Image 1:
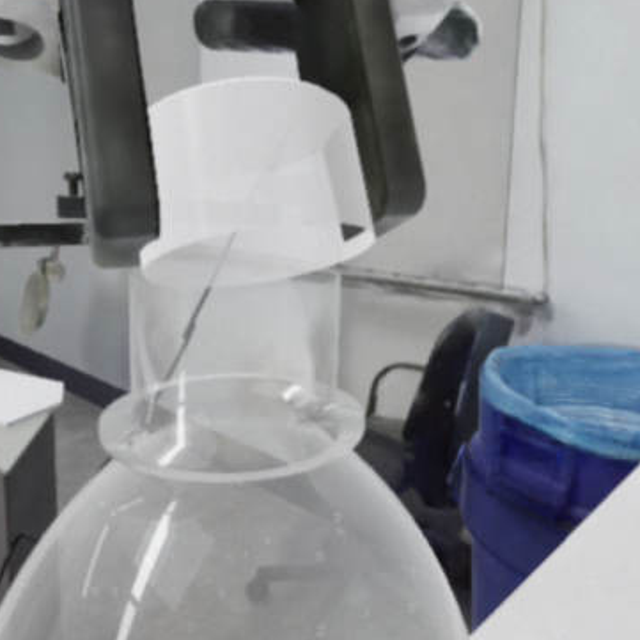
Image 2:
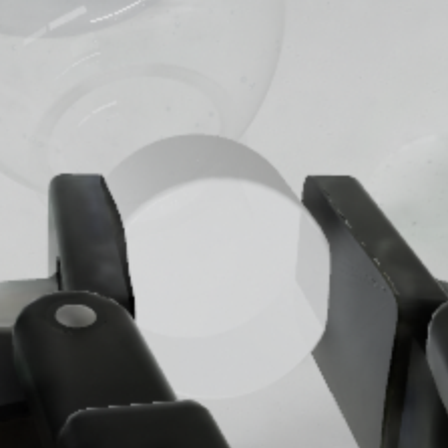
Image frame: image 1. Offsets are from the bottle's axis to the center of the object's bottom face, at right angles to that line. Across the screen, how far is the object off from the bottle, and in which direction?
3.1 mm to the right
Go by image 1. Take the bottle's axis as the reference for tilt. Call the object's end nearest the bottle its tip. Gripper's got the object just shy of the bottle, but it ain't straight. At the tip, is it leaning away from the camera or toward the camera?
Toward
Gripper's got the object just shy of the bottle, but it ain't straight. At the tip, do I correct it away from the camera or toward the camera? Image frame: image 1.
Away
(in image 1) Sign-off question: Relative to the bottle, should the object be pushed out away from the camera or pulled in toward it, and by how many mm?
In toward the camera, 2.5 mm
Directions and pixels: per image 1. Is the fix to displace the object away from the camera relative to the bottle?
No
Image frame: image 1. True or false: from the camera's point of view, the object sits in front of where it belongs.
False
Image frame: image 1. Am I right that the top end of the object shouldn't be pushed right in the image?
No
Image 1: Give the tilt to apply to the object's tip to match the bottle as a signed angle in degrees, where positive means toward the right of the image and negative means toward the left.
-10°
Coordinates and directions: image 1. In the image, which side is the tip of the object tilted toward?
Right
